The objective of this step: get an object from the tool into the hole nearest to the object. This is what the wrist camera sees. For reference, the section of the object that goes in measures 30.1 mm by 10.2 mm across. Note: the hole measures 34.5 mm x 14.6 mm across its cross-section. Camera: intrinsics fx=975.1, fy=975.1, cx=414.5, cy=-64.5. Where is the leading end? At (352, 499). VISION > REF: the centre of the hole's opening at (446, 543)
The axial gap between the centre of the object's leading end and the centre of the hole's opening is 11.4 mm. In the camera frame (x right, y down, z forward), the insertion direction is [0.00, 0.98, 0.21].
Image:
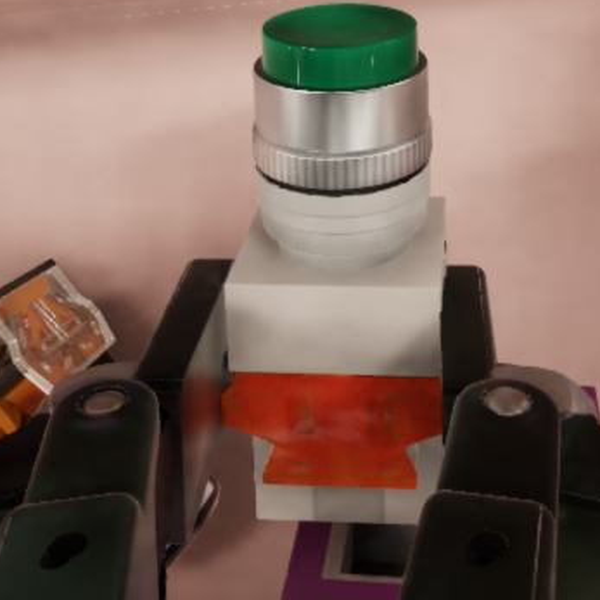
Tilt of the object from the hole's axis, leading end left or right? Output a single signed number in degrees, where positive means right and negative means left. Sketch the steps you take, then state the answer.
Leading end at (352, 499)
50 mm back along its center line: (345, 221)
If it were straight, that would be at (350, 223)
The difference has a component of 4.9 px left
At about 6.44 px/mm, that's 4.9 / 6.44 = 0.8 mm
Its tail end leans asin(0.8 / 50) = 1° that way, so its leading end points right
Answer: 1
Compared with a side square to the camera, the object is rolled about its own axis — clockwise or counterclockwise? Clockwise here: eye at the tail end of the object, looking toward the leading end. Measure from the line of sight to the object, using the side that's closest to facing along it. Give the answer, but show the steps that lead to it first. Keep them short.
Across its leading end, its midline runs from (263, 496) to (443, 502)
Square to the camera, that would run from (261, 505) to (442, 492)
So it's rolled about 8° clockwise
Answer: Clockwise
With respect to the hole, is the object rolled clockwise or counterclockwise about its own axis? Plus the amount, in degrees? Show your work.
Across its leading end, its midline runs from (263, 496) to (443, 502)
Matched to the hole, that would run from (263, 495) to (443, 503)
So it's rolled about 1° counterclockwise
Answer: 1° counterclockwise
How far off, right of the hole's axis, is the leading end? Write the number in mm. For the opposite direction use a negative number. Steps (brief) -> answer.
Leading end at (352, 499), hole at (446, 543)
Gap along the axis ≈ 11.4 mm
Pushed straight in, it lands at (353, 557)
Its miss has a component of 92.7 px left
Scale that way ≈ 5.89 px/mm
Offset = 92.7 / 5.89 = 15.7 mm
Answer: -15.7
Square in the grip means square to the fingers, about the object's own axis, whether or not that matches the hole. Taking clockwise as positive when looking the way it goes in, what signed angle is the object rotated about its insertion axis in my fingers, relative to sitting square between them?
3°
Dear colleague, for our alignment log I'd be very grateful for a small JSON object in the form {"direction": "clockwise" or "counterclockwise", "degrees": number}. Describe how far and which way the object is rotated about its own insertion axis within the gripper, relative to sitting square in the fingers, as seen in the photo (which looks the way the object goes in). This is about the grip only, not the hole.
{"direction": "clockwise", "degrees": 3}
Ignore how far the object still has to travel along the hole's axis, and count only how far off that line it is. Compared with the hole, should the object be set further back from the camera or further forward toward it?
Further back
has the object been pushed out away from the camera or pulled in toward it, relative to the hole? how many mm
pulled in toward the camera, 2.6 mm
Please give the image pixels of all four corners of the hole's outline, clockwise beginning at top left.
(351, 504), (545, 516), (550, 587), (339, 573)
